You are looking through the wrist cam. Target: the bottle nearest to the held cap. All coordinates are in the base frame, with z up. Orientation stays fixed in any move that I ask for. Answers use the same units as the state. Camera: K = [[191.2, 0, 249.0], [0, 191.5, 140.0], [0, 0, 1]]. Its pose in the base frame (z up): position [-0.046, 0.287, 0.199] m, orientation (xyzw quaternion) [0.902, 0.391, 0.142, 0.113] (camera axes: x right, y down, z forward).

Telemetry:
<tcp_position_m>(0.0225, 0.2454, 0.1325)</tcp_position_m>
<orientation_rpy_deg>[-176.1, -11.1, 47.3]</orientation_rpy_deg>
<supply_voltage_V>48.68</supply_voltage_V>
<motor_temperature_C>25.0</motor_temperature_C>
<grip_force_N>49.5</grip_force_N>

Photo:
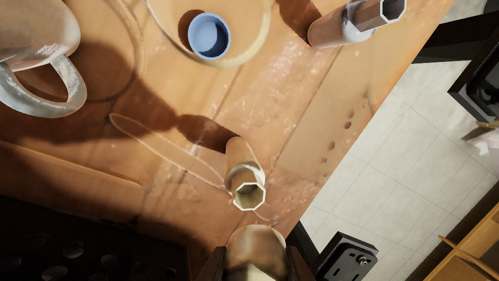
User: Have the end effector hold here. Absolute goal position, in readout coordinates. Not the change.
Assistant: (0.0225, 0.2454, 0.1325)
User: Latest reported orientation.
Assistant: [-176.1, -11.1, 47.3]
